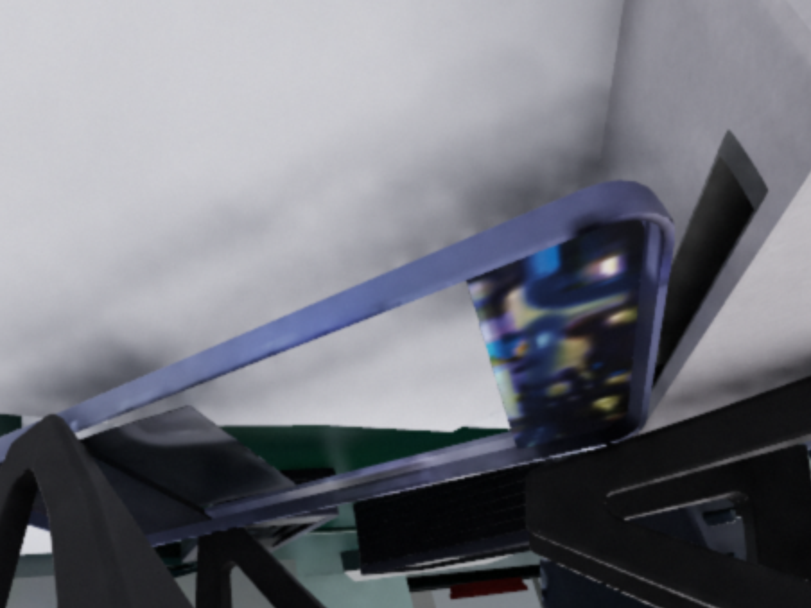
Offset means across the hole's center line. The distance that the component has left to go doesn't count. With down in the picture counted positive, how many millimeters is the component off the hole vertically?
1.7 mm
